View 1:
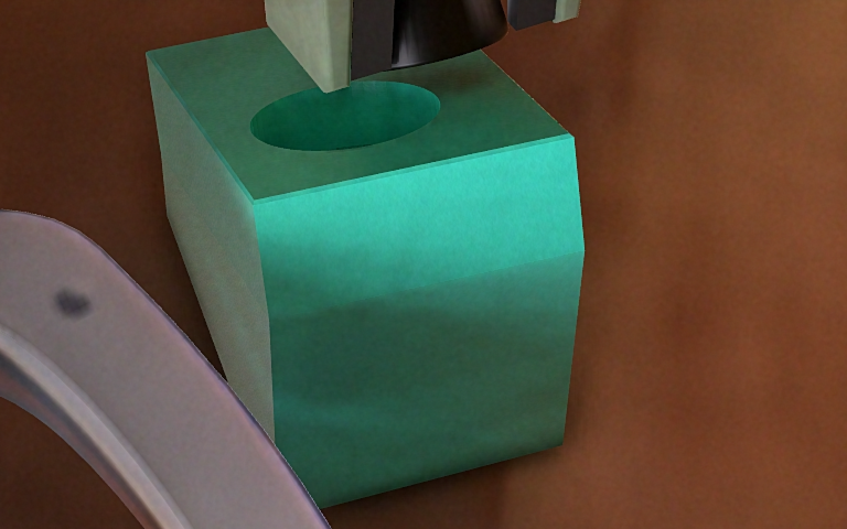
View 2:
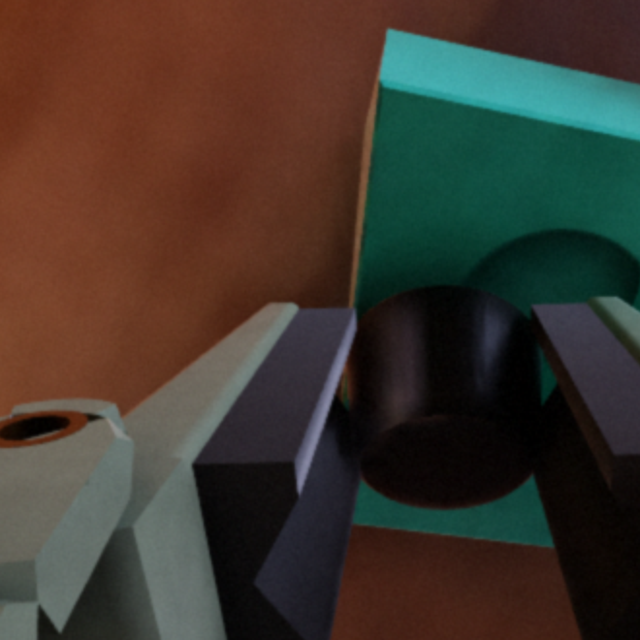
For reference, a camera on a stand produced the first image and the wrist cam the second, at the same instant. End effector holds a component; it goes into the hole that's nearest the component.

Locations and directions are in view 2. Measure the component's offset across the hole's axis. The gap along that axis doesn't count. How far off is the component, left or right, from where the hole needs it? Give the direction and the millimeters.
16.4 mm left
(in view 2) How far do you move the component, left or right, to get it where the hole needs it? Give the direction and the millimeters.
16.4 mm right
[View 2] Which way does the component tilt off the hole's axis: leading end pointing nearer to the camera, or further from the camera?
Nearer
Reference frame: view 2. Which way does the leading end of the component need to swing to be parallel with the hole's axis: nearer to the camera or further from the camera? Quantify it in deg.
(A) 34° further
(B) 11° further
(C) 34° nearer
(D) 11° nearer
B
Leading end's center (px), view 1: (426, 50)
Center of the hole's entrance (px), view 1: (345, 114)
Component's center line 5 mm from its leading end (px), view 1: (419, 21)
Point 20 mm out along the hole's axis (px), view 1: (330, 1)
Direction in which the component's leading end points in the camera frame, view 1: [0.21, 0.95, 0.23]
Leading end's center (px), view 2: (443, 357)
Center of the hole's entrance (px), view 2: (550, 326)
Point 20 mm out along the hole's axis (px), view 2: (565, 412)
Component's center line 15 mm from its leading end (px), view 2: (446, 439)
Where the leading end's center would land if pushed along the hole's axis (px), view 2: (443, 329)
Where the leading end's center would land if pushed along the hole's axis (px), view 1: (430, 89)
